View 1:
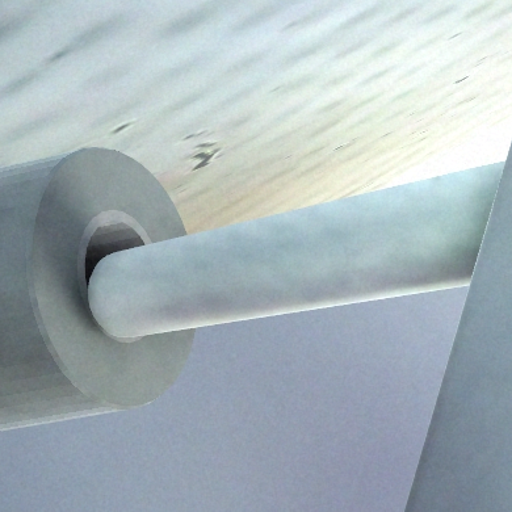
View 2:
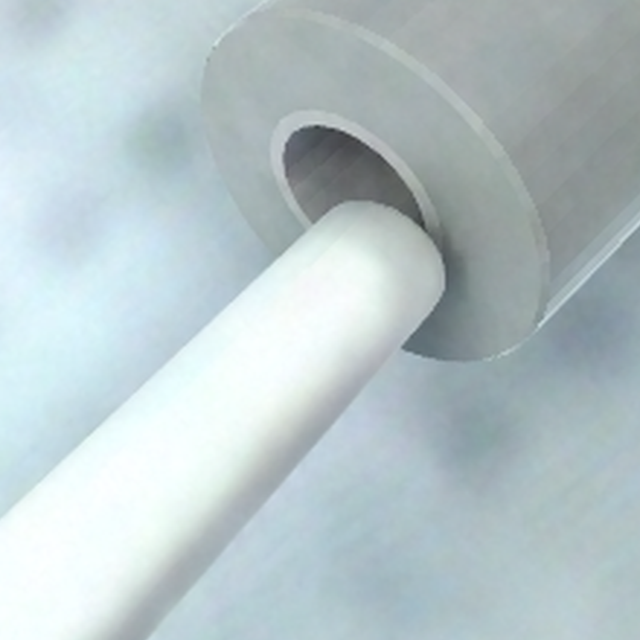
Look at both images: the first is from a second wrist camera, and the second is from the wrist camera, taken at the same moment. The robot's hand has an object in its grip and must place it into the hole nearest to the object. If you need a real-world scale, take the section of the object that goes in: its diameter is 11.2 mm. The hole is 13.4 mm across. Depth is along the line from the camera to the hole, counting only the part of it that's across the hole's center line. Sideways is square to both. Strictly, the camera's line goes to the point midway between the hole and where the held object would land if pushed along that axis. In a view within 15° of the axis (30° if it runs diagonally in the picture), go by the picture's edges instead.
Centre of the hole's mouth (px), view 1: (121, 275)
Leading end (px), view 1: (111, 296)
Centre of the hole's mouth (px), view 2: (351, 199)
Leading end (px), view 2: (393, 244)
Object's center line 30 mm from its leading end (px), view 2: (110, 543)
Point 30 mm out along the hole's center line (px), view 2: (56, 459)
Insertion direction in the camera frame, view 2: [0.74, -0.60, 0.31]
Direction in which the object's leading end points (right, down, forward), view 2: [0.70, -0.64, 0.32]
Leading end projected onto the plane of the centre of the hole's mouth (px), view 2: (406, 233)
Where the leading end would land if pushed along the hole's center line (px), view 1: (101, 298)

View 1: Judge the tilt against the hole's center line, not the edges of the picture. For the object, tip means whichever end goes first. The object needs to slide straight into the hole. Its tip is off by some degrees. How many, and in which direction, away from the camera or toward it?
3 degrees, away from the camera.

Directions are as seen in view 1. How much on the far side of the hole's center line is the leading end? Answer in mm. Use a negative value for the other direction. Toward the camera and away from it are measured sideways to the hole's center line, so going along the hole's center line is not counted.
-4.5

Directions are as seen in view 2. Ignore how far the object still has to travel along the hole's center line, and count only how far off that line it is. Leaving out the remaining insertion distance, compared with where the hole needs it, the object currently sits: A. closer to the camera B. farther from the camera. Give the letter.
A
